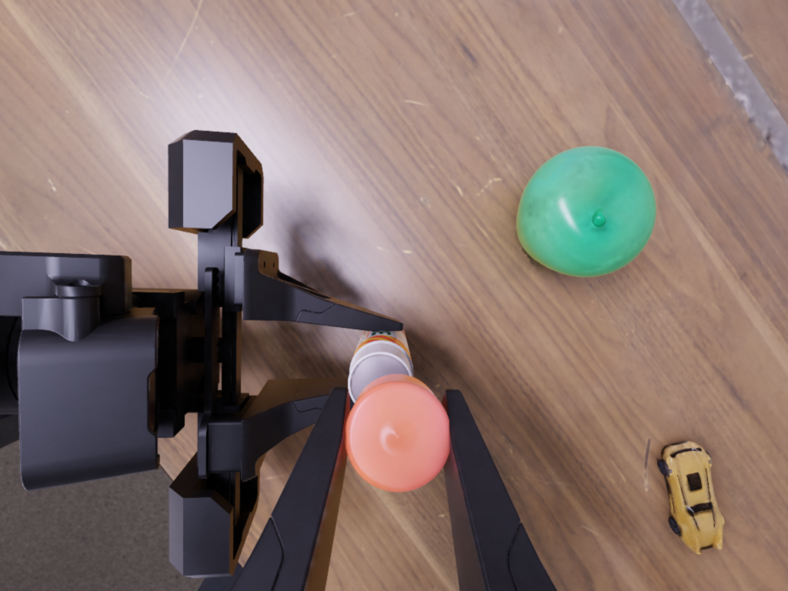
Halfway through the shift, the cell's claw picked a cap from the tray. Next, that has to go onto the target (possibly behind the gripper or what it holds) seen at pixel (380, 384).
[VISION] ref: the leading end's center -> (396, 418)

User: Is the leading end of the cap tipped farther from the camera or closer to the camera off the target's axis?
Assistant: farther

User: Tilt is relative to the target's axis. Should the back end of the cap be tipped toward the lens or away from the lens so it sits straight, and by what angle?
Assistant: Away from the lens, 11.2°

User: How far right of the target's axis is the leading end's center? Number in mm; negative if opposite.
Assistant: 5.5

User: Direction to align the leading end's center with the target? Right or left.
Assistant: left

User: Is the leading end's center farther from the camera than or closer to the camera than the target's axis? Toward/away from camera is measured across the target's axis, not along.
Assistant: farther

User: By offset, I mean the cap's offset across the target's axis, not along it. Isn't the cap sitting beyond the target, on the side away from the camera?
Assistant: Yes

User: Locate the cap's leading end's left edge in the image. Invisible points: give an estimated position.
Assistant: (352, 419)

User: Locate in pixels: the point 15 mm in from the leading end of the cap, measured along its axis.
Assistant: (397, 428)

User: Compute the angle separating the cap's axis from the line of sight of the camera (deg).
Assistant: 9.9

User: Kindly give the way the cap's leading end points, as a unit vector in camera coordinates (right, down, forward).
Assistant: [-0.01, 0.12, 0.99]

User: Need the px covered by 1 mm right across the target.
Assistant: 2.7

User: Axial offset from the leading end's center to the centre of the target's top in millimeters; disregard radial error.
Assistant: 27.3 mm

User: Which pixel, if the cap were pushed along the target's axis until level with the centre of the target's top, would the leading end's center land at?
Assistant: (395, 391)

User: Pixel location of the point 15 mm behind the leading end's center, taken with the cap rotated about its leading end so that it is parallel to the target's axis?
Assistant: (398, 439)

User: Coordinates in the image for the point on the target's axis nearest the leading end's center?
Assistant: (379, 410)
